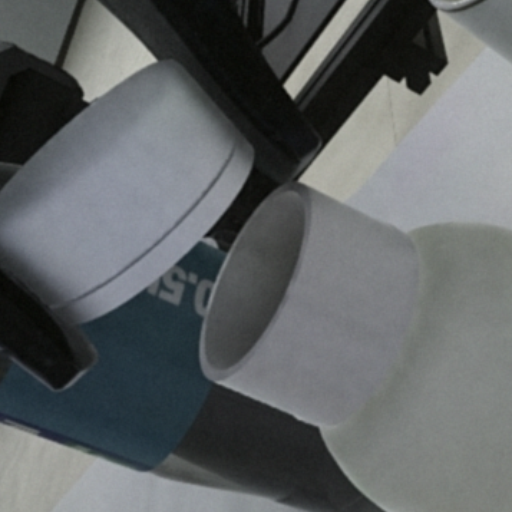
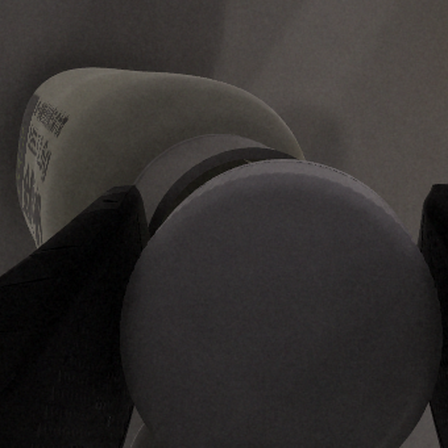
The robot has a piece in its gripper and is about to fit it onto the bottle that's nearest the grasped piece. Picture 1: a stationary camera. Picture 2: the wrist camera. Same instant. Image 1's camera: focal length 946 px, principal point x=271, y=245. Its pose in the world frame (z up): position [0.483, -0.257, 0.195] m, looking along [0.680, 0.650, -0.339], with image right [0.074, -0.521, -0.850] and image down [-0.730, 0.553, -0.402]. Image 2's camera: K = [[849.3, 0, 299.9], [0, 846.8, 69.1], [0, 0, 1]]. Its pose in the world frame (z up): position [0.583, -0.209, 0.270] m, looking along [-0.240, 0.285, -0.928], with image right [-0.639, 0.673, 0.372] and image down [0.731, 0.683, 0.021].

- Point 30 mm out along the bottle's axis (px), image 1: x=72, y=197
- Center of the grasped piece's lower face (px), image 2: x=284, y=301

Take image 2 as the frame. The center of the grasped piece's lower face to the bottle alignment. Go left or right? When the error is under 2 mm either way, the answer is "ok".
ok
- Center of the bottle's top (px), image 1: x=252, y=279
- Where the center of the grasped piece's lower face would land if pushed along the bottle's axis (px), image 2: x=245, y=271
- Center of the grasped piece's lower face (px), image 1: x=152, y=229

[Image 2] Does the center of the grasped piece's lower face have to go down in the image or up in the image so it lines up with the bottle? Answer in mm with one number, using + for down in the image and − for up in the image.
-3

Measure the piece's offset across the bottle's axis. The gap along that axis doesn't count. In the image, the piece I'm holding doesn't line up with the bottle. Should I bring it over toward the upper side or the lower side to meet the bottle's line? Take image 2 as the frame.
upper
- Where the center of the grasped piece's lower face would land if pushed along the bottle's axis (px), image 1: x=248, y=272
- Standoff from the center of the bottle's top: 17 mm

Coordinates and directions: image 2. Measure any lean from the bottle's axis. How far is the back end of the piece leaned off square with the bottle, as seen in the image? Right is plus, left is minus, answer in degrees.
-21.9°
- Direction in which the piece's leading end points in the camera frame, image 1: [0.61, 0.70, 0.36]
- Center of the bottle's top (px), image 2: x=249, y=254
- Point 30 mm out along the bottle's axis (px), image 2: x=326, y=308
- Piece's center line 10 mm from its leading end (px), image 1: x=107, y=180

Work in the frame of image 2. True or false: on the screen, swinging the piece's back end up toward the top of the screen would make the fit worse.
True

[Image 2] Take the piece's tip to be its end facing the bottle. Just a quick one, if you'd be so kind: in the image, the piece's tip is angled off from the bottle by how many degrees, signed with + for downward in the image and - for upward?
+3.0°
